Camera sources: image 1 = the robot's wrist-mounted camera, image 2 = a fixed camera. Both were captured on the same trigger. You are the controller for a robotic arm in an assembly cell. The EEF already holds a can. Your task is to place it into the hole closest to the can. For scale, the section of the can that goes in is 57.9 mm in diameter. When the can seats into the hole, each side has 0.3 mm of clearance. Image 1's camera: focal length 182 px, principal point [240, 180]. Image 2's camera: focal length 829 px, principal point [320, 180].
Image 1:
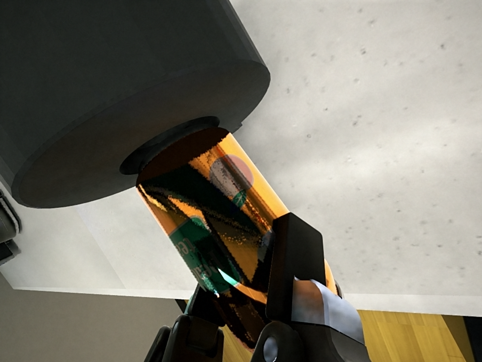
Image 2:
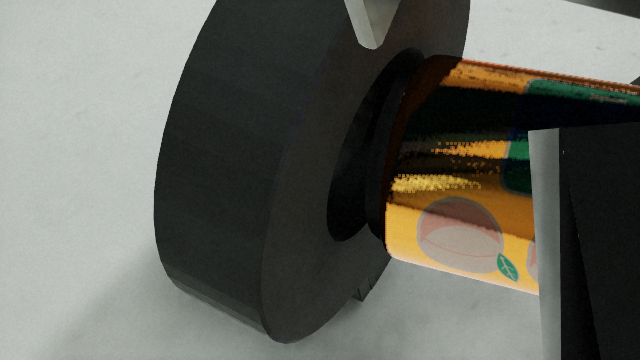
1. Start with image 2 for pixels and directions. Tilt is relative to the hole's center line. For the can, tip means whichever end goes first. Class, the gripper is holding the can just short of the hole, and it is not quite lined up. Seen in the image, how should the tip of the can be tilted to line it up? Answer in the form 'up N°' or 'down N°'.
up 10°
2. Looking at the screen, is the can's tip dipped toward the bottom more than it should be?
Yes
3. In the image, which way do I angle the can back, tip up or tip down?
Tip up
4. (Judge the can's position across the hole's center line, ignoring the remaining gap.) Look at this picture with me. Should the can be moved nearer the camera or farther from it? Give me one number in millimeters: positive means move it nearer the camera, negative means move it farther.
+1.1 mm
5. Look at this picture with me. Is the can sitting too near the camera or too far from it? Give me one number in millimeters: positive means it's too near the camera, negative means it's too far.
-1.1 mm
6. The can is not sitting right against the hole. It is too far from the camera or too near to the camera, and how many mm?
Too far from the camera, by 1.1 mm.
